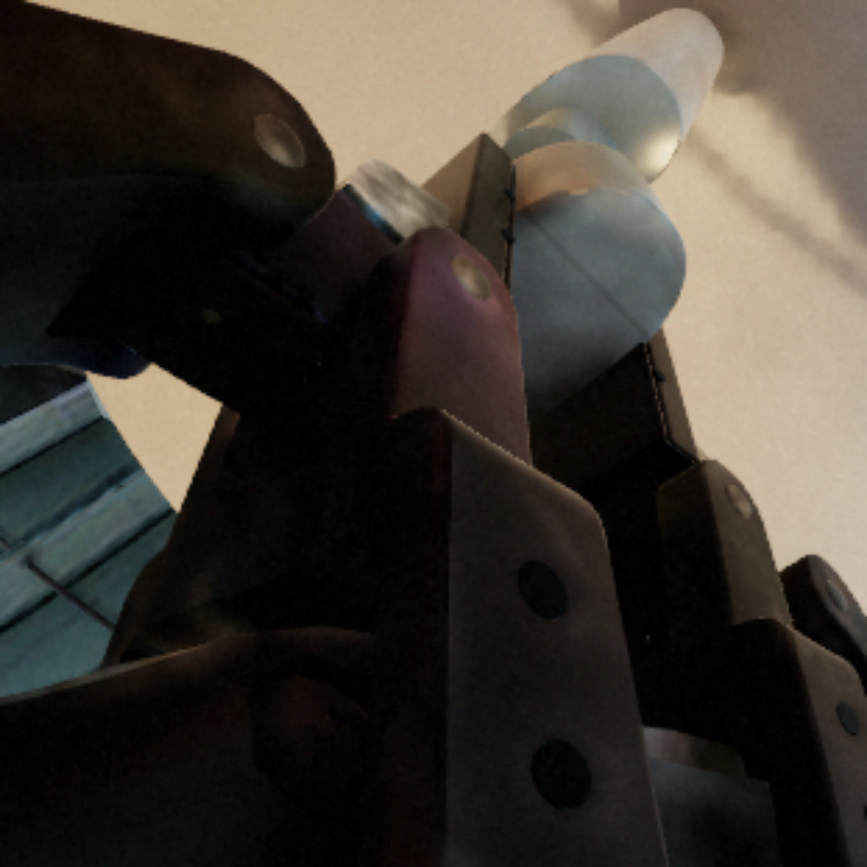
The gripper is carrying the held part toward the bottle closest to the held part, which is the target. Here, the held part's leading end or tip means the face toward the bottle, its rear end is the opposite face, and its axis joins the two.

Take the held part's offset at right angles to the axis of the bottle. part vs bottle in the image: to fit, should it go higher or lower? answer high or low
high
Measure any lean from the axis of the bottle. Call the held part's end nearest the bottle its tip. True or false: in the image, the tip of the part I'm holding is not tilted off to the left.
False
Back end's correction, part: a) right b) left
b
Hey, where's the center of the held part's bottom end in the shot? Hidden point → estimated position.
(521, 262)
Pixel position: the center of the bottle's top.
(545, 177)
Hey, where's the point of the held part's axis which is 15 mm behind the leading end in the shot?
(525, 309)
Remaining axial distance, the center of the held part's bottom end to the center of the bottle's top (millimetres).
13.8 mm
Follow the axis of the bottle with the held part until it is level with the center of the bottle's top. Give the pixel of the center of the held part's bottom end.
(550, 228)
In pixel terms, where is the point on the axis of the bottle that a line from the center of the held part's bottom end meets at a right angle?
(515, 206)
